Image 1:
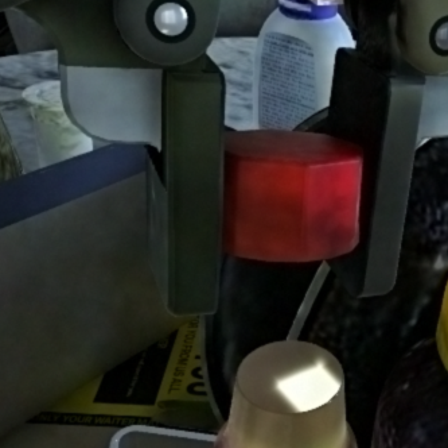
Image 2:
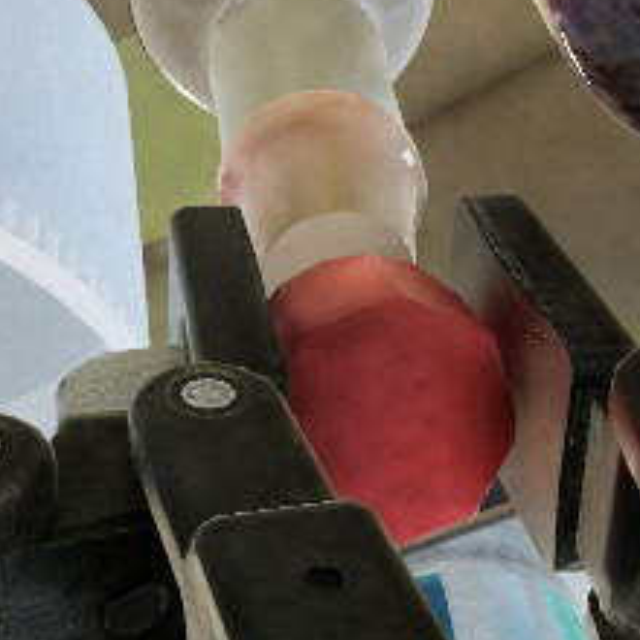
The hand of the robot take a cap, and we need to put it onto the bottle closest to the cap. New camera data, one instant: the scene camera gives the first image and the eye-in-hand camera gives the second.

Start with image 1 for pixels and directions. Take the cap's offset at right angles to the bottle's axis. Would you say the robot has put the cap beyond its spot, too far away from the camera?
Yes
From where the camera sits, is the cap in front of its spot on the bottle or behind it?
behind
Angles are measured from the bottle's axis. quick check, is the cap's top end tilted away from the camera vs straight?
yes
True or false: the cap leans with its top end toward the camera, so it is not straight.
False
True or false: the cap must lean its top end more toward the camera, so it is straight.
True
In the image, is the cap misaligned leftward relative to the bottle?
Yes
